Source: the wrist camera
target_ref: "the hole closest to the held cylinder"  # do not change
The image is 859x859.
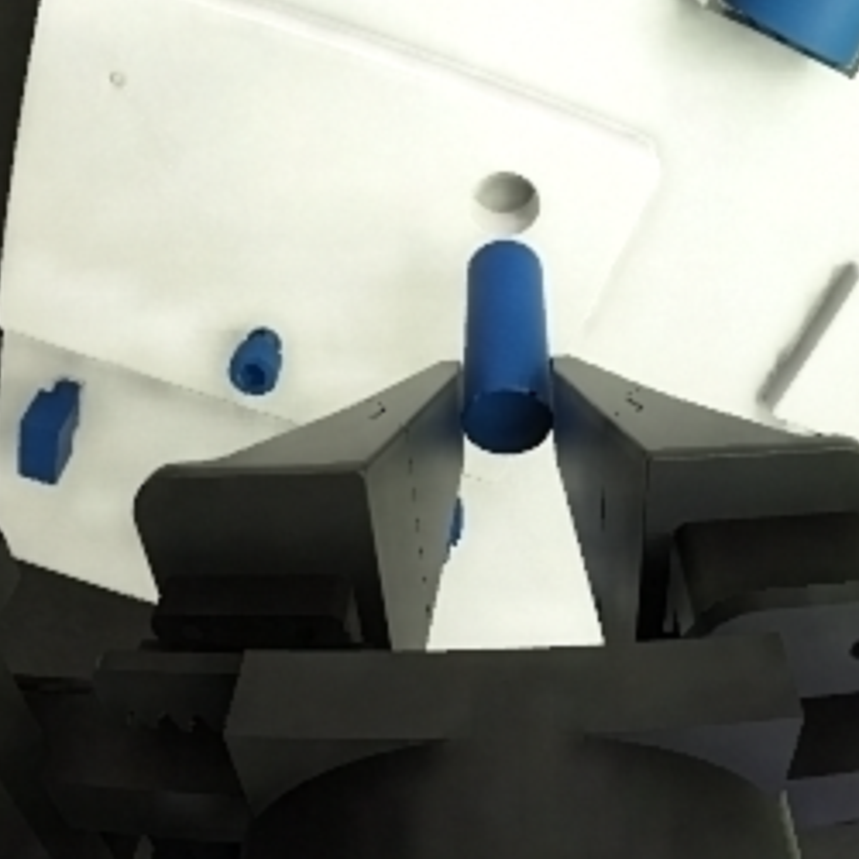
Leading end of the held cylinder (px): (505, 270)
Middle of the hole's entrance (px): (504, 205)
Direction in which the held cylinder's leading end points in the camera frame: [0.05, -0.64, 0.77]
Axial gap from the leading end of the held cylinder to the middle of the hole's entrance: 25.4 mm
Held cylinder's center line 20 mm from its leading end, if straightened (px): (507, 319)
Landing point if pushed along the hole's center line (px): (502, 219)

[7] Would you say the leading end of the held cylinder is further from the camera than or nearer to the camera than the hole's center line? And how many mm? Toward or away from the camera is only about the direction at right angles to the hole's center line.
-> 3.8 mm further

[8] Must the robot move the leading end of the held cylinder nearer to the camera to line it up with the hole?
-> Yes

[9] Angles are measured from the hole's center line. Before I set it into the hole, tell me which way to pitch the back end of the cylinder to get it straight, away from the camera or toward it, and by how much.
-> Toward the camera by 4°

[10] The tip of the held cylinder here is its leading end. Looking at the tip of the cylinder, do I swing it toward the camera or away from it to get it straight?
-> Away
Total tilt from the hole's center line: 4°
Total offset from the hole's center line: 3.8 mm
